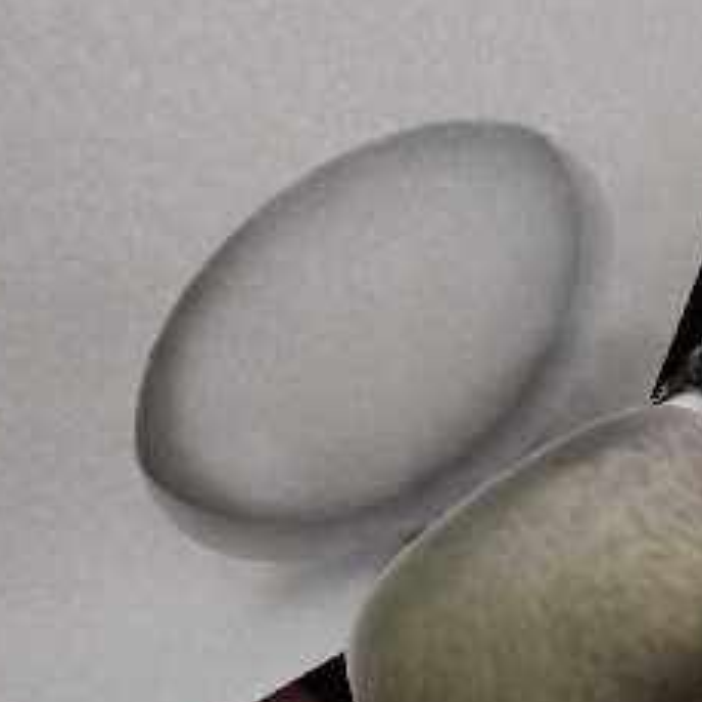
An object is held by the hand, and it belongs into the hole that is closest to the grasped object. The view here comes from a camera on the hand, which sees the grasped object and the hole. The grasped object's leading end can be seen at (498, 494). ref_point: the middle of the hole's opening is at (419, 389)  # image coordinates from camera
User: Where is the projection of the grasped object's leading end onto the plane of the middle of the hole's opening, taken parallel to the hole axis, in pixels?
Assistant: (473, 464)
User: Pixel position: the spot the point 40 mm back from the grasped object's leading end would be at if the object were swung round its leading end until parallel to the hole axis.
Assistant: (625, 650)
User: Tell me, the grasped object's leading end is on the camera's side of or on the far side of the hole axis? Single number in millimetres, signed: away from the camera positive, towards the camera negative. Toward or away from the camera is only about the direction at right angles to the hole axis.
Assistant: 32.3
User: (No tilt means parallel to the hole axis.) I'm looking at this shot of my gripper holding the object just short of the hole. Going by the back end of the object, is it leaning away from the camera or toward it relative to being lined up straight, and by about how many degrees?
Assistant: Away from the camera, 18°
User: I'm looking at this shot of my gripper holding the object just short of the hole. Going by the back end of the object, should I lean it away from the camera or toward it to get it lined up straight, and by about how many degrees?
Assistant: Toward the camera, 18°
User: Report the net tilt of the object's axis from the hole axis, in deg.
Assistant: 19 degrees
